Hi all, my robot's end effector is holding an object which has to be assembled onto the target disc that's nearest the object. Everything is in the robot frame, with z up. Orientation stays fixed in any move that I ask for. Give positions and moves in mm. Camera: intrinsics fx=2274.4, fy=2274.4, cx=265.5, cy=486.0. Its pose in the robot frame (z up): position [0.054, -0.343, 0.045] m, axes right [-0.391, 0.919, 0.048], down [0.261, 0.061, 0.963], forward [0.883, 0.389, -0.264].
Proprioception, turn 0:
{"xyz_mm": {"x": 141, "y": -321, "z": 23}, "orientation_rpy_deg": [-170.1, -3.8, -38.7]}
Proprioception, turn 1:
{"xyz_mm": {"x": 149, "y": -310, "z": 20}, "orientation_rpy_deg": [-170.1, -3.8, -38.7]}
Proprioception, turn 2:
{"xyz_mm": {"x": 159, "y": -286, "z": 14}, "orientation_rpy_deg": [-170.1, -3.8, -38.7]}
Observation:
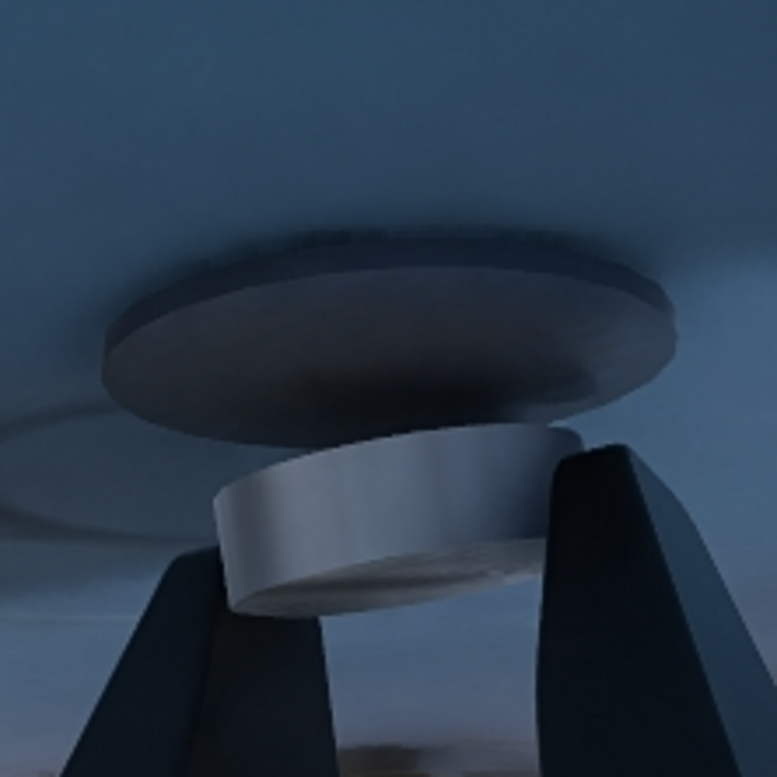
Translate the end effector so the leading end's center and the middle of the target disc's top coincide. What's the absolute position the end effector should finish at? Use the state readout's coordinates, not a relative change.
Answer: {"x": 155, "y": -288, "z": 10}
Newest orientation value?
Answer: [-170.1, -3.8, -38.7]
